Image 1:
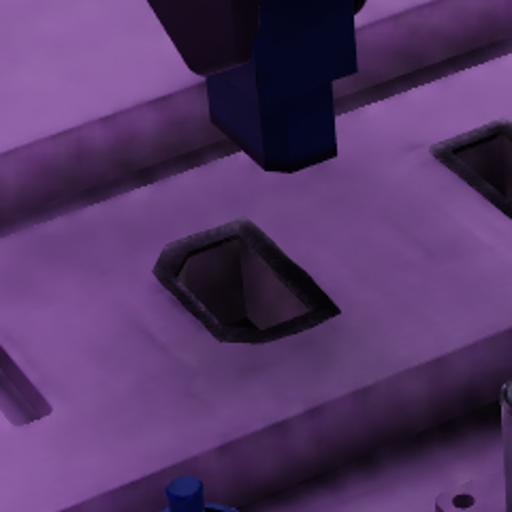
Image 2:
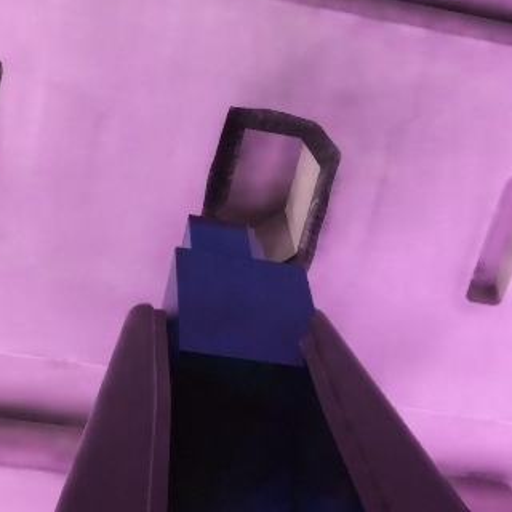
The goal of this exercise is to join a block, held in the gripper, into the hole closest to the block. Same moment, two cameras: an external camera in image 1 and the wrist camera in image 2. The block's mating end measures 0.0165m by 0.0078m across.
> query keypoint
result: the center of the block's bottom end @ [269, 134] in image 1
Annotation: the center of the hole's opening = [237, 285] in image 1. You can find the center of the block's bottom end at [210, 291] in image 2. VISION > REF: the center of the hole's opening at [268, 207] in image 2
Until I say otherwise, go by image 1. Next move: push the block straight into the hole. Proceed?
No. Move the block 5 mm left and 5 mm towards the camera. Then guide it straight in.

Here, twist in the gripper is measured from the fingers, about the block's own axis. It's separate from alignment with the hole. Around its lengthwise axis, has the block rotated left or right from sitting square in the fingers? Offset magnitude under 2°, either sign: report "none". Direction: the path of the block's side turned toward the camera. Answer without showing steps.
Left

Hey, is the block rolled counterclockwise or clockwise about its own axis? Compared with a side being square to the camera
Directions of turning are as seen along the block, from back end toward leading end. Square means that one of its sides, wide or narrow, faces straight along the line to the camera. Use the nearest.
Counterclockwise
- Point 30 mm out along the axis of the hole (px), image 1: [209, 48]
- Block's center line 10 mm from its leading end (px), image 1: [261, 54]
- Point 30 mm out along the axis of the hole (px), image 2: [303, 364]
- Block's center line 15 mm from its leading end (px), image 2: [219, 381]
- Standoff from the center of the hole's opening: 16 mm
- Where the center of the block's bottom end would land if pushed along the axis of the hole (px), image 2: [202, 217]
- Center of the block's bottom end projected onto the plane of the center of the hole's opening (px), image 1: [281, 253]
